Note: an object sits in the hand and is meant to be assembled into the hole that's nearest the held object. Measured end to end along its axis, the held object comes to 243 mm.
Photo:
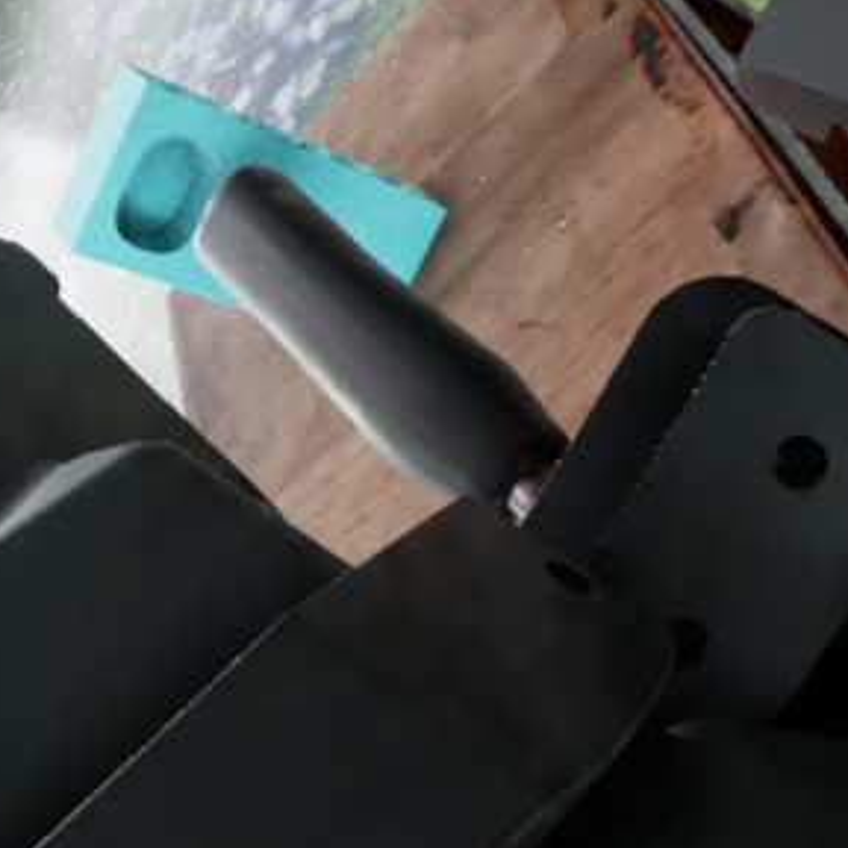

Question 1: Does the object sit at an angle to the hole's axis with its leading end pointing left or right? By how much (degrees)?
right, 1°
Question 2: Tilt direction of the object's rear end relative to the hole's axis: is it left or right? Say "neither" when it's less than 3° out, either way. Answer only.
neither
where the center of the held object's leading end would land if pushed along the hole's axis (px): [212, 192]
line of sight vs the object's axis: 30°
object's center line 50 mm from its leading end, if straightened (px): [332, 293]
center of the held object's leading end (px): [241, 216]
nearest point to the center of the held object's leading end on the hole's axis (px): [194, 220]
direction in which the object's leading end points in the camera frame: [-0.46, -0.45, 0.77]
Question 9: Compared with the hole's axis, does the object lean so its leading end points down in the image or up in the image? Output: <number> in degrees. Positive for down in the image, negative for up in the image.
-1
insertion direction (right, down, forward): [-0.48, -0.43, 0.77]
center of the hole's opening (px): [167, 195]
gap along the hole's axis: 1.99 cm
